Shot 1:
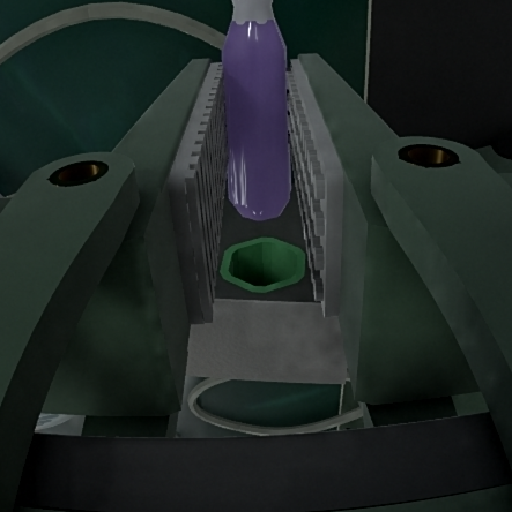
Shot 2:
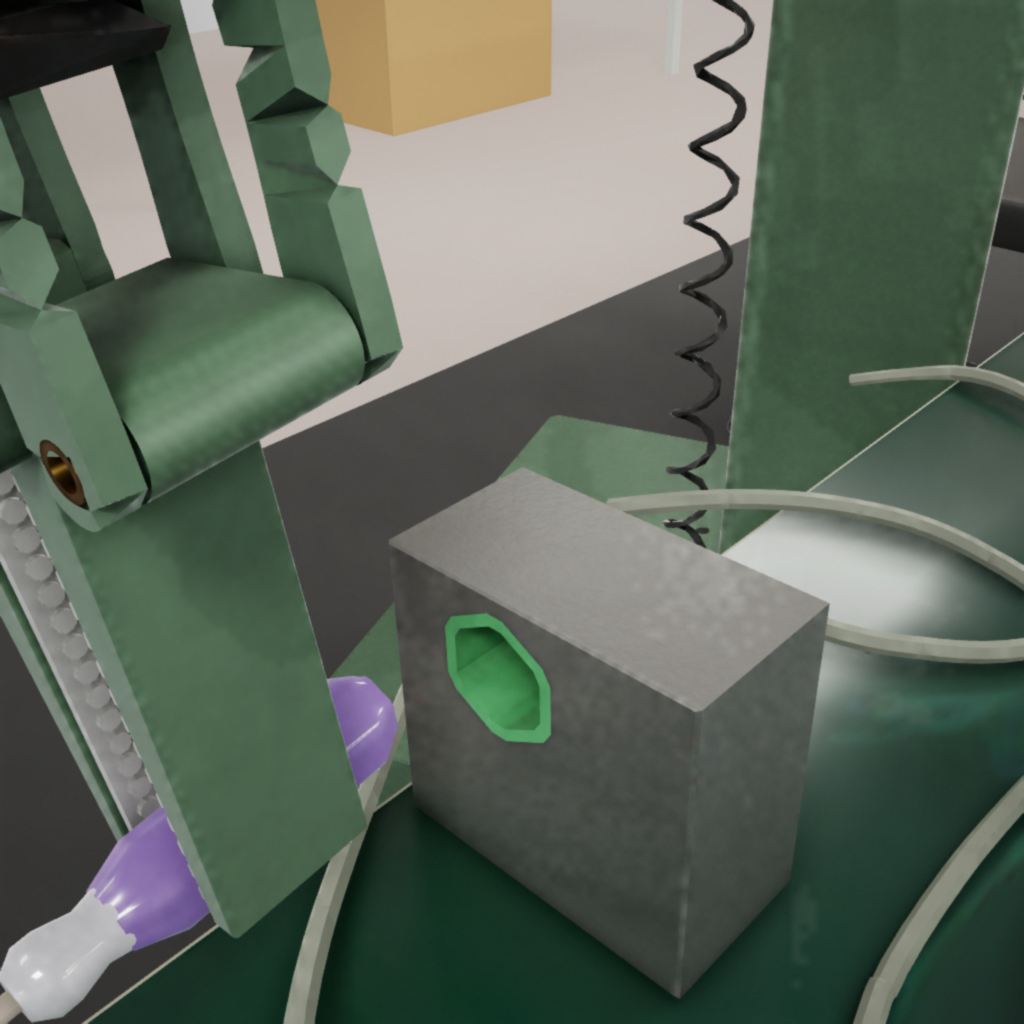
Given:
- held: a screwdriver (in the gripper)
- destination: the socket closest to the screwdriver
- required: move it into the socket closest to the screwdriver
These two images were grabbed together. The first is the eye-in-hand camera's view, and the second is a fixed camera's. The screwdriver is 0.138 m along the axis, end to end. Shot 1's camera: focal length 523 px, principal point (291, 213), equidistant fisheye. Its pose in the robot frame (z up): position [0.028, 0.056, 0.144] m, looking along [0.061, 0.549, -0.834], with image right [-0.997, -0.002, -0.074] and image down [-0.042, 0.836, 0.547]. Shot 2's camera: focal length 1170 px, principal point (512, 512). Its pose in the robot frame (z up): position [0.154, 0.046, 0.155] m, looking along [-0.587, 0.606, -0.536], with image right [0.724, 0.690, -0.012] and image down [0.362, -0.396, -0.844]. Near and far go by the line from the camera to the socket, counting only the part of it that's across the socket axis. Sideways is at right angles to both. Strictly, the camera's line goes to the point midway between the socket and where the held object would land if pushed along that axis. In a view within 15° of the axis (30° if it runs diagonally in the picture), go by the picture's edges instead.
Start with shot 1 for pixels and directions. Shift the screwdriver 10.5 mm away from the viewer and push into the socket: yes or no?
No. Swing the screwdriver's back end 7.6° toward the viewer, pivoting on its leading end. Then make that move, and guide it straight in.
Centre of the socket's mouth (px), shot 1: (263, 263)
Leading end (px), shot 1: (261, 211)
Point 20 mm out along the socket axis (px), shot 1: (261, 206)
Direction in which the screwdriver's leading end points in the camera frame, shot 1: [0.02, 0.90, 0.43]
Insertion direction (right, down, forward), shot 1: [0.00, 0.84, 0.55]
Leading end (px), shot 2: (374, 701)
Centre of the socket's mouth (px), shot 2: (496, 679)
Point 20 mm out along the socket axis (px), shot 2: (409, 739)
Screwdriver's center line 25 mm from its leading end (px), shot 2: (247, 807)
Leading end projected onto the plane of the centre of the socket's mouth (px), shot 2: (489, 627)
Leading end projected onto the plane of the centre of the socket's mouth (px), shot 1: (264, 286)
